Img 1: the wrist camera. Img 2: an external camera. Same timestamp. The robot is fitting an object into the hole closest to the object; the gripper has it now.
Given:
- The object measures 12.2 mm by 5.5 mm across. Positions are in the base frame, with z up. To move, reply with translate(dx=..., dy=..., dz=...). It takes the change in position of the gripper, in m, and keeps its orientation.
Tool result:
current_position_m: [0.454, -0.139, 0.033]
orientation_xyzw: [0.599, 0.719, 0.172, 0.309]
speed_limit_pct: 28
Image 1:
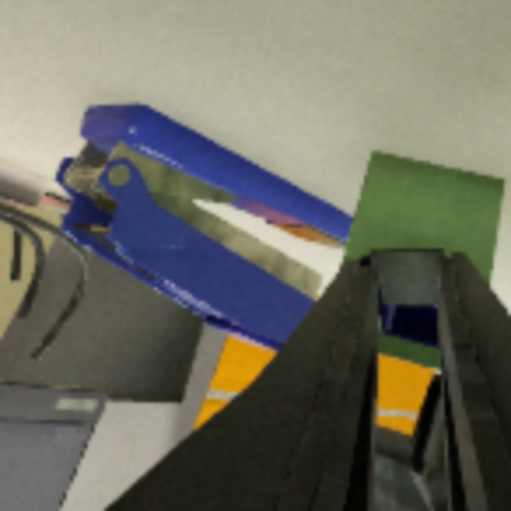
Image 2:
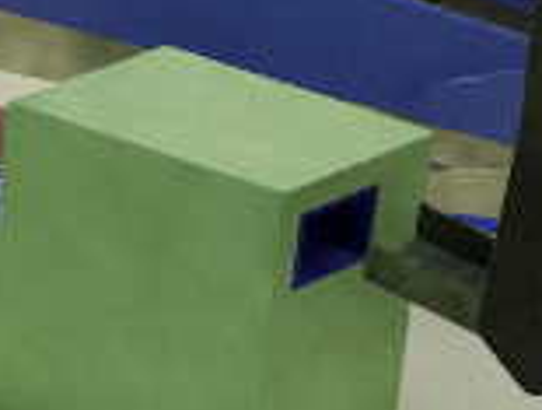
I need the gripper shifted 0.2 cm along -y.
translate(dx=0.000, dy=-0.002, dz=0.000)

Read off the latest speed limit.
28%
